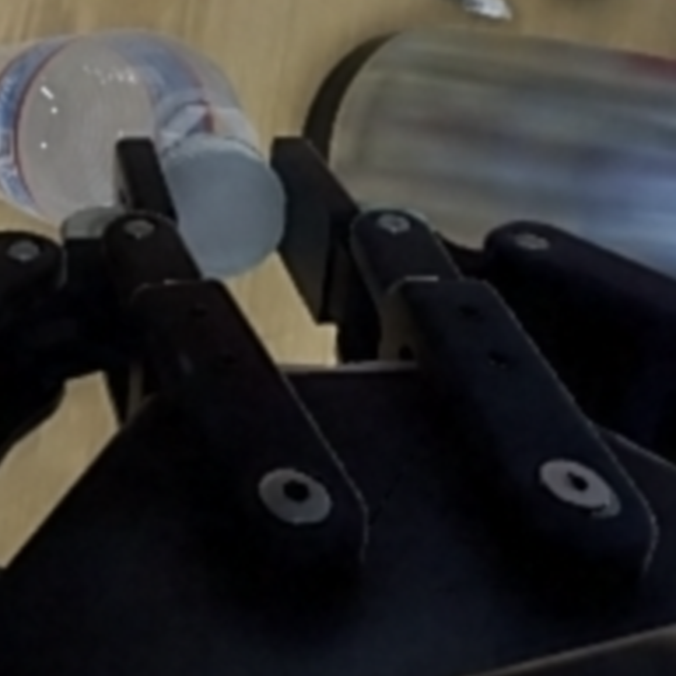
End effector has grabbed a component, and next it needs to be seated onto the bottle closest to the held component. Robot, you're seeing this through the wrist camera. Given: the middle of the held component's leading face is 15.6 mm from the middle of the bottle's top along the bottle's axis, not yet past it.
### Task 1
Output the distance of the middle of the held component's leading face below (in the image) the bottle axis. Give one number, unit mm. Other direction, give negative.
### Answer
10.2
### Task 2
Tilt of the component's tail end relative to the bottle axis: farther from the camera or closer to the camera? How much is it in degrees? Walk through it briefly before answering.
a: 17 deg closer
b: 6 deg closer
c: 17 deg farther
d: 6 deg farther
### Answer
Leading end at [207, 198]
10 mm back along its center line: [216, 212]
If it were straight, that would be at [233, 205]
The difference has a component of 12.5 px closer to the camera
At about 4.29 px/mm, that's 12.5 / 4.29 = 2.9 mm
Its tail end leans asin(2.9 / 10) = 17° that way, so its leading end points farther from the camera
Answer: a
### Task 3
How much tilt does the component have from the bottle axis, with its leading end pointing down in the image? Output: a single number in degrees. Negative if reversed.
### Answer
-12
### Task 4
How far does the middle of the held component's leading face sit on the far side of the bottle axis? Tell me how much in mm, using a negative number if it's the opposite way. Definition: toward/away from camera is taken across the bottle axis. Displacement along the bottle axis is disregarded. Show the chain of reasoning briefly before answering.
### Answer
Leading end at [207, 198], bottle at [218, 154]
Gap along the axis ≈ 15.6 mm
Pushed straight on, it lands at [172, 189]
Its miss has a component of 38.0 px closer to the camera
Scale that way ≈ 3.77 px/mm
Offset = 38.0 / 3.77 = 10.1 mm
Answer: -10.1
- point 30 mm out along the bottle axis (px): [297, 167]
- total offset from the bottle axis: 14.3 mm
